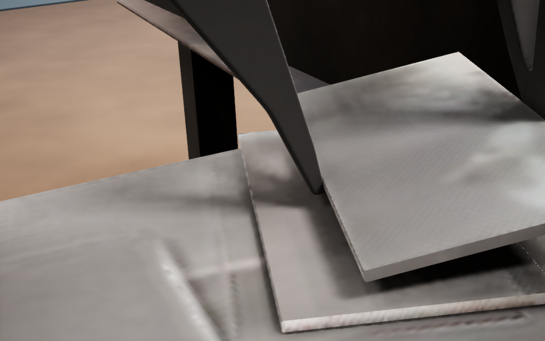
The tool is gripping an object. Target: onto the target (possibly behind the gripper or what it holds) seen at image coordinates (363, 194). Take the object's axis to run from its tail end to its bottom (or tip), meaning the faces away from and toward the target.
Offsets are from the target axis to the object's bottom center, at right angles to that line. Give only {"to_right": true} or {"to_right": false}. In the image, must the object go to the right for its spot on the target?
{"to_right": false}

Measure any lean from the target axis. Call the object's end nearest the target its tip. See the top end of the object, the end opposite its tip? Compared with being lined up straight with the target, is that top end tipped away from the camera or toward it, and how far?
Toward the camera, 4 degrees.

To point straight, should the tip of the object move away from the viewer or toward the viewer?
toward

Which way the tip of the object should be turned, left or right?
It should be turned to the left.

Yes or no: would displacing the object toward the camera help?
Yes

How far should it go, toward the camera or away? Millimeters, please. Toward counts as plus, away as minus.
+5.1 mm

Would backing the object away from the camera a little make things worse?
Yes
